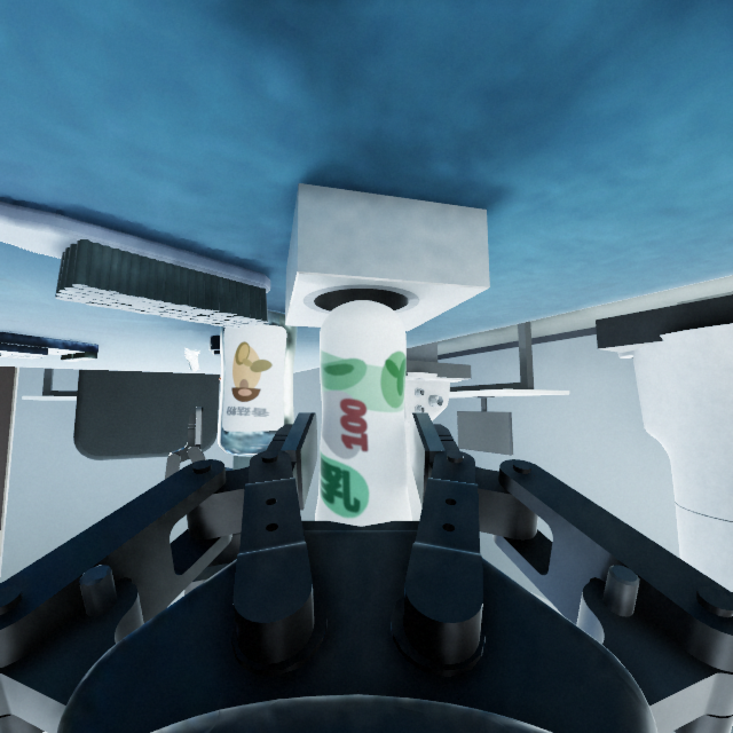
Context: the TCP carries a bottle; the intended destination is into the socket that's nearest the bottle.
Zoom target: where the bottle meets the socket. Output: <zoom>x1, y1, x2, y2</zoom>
<zoom>260, 230, 580, 550</zoom>
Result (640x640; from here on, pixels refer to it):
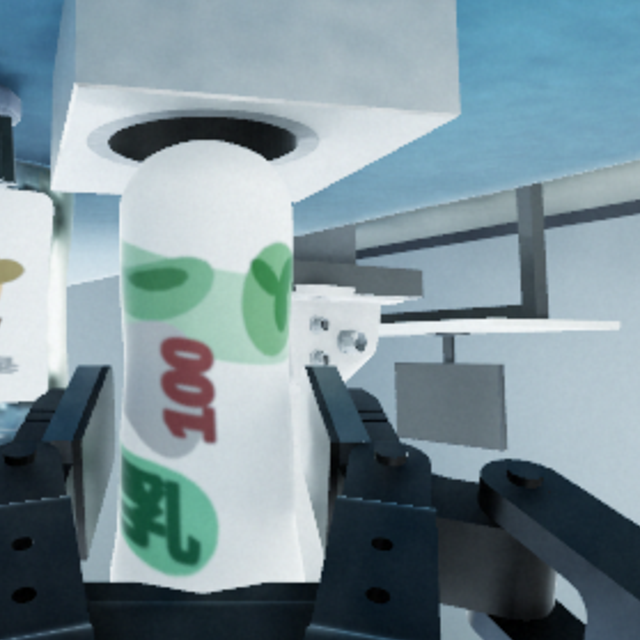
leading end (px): (205, 157)
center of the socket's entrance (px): (203, 145)
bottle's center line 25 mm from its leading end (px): (206, 269)
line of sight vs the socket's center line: 74.5 deg
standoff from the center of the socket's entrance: 2 mm
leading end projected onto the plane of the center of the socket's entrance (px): (205, 146)

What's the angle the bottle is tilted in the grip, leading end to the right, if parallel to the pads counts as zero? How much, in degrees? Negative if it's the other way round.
-0.4

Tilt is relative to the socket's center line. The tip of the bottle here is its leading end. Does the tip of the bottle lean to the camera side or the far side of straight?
It leans to the far side, by 8.3°.

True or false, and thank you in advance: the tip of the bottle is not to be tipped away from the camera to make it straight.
True
